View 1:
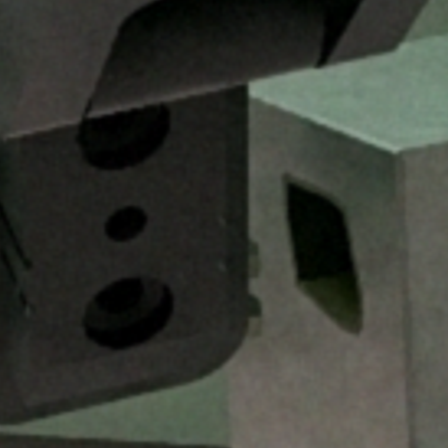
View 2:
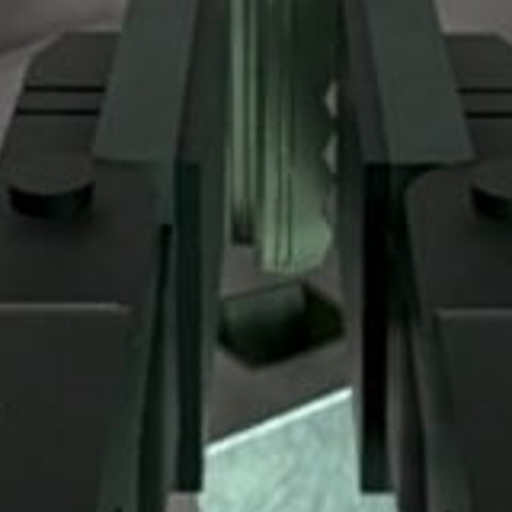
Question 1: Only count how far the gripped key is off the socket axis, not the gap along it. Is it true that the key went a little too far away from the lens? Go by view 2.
Yes
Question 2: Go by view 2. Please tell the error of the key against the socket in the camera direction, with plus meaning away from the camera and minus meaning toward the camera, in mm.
+2 mm
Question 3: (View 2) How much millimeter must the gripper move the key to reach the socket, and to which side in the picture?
1 mm to the left
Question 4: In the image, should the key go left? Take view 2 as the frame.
Yes
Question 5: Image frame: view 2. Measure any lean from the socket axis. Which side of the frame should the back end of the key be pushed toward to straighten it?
Left
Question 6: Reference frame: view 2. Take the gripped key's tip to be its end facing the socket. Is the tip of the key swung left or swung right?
It's swung left.
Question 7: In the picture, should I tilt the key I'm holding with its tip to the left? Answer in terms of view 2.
No
